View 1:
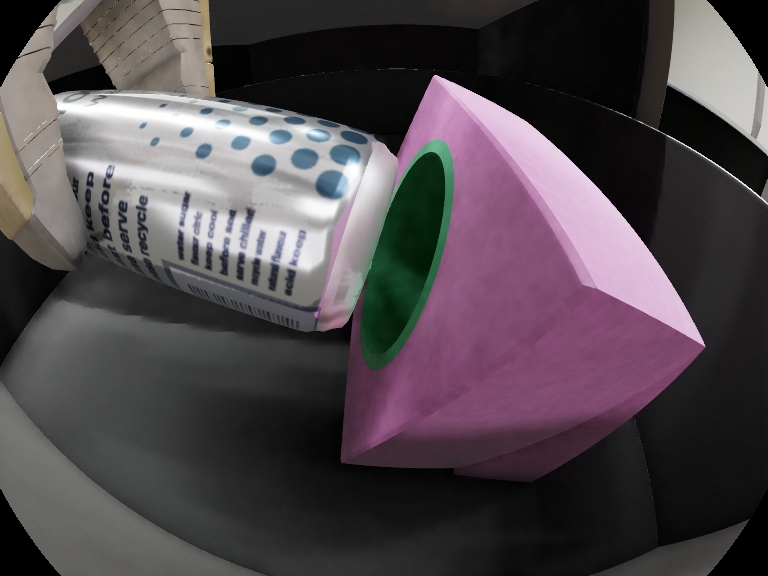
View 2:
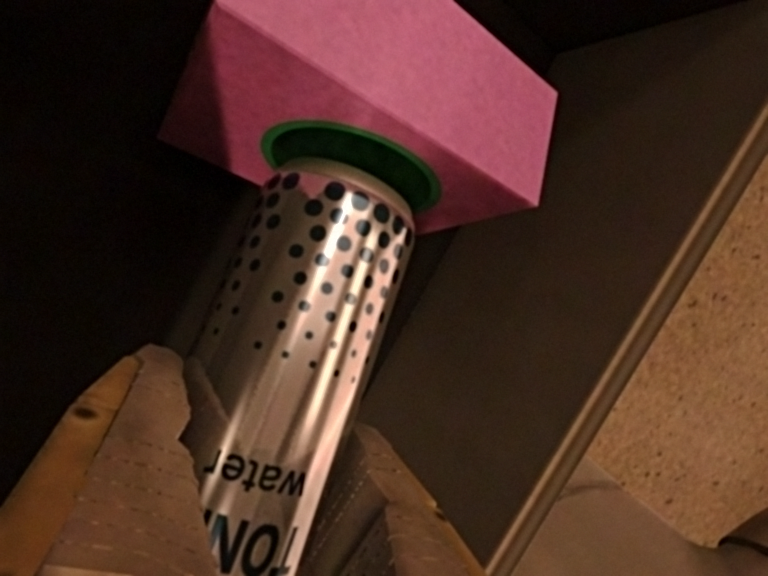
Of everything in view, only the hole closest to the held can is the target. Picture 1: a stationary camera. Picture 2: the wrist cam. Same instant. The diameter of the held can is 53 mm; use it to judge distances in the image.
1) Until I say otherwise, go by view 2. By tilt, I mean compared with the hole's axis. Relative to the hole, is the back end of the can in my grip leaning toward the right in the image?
No

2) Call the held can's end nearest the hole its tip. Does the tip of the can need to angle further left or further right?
Further left

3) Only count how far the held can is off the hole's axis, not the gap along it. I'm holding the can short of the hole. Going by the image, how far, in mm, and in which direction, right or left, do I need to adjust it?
1 mm, left
